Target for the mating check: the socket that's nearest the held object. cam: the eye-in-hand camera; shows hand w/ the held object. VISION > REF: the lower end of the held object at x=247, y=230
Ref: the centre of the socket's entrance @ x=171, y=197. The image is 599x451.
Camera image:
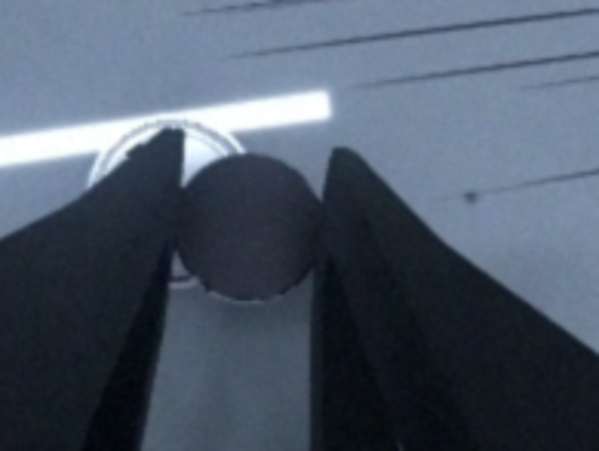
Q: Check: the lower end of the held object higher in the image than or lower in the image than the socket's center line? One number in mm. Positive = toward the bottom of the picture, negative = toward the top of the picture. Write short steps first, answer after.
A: Lower end at x=247, y=230, socket at x=171, y=197
Gap along the axis ≈ 26.0 mm
Pushed straight in, it lands at x=242, y=235
Its miss has a component of 37.6 px toward the bottom of the picture
Scale that way ≈ 6.17 px/mm
Offset = 37.6 / 6.17 = 6.1 mm
Final answer: 6.1
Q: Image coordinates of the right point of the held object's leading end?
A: x=321, y=230
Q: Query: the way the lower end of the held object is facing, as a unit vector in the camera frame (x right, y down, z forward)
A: [-0.06, 0.29, 0.96]
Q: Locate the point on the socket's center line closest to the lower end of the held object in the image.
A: x=160, y=184
